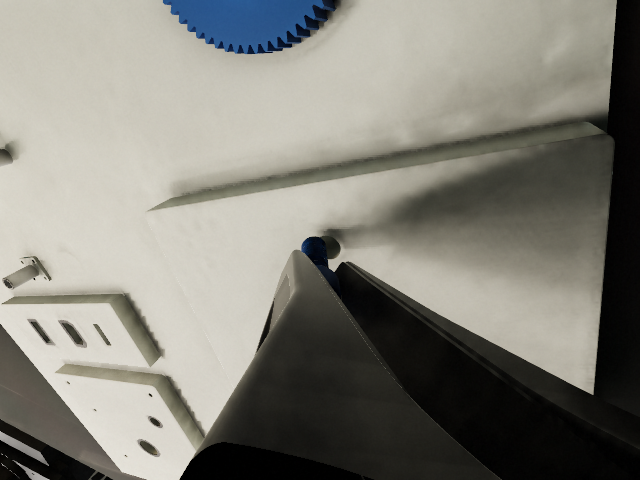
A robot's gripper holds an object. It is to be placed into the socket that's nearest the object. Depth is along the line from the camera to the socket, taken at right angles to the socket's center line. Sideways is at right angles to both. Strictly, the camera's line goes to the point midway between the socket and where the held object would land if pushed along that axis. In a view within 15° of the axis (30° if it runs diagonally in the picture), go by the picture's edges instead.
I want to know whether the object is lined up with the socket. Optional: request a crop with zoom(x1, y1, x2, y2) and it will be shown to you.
zoom(270, 190, 370, 290)
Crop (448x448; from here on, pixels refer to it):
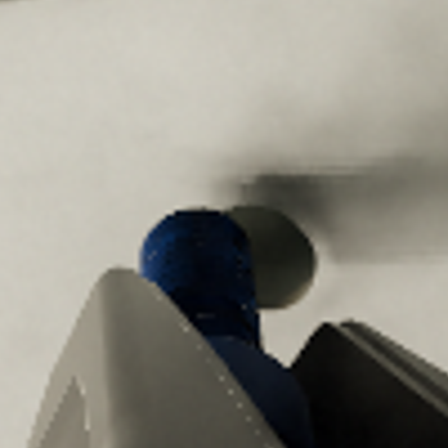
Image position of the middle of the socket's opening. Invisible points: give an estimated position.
(258, 258)
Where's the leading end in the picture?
(195, 253)
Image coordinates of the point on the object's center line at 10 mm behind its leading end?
(199, 327)
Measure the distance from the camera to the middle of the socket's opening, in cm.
11.4 cm
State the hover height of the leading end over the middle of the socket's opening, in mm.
3.7 mm
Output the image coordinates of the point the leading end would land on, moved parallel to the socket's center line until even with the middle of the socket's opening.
(212, 229)
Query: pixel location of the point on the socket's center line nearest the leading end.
(242, 283)
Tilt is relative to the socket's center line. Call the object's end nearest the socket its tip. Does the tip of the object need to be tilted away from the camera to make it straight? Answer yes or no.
no
